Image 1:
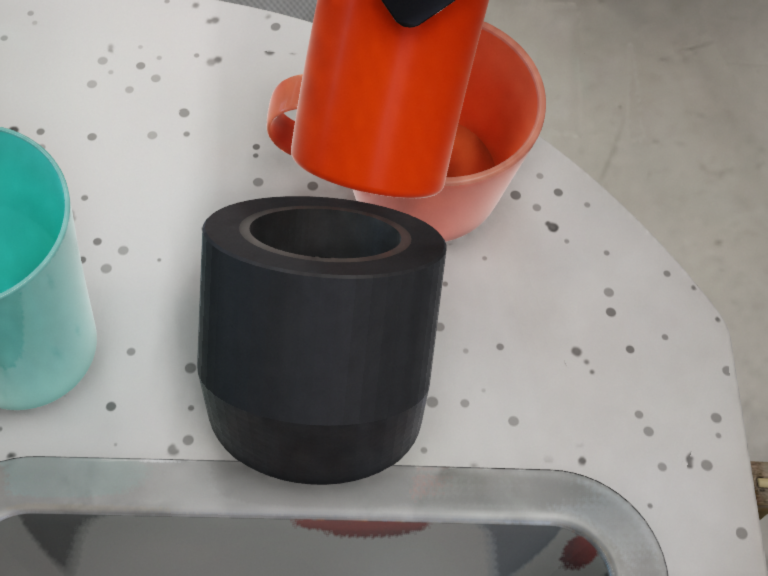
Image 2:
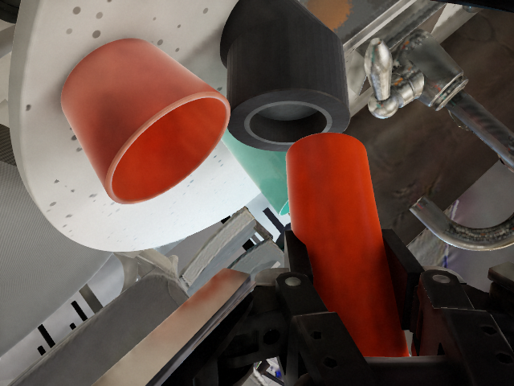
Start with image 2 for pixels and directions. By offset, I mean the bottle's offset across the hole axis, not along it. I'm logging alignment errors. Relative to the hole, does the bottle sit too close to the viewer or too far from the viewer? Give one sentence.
It sits too close to the viewer.

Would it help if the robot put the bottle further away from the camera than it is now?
Yes

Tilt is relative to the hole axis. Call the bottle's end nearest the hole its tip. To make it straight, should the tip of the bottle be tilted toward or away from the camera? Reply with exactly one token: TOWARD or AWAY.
TOWARD

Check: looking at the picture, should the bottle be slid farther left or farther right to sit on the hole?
Farther left

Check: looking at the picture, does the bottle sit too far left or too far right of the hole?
Too far right
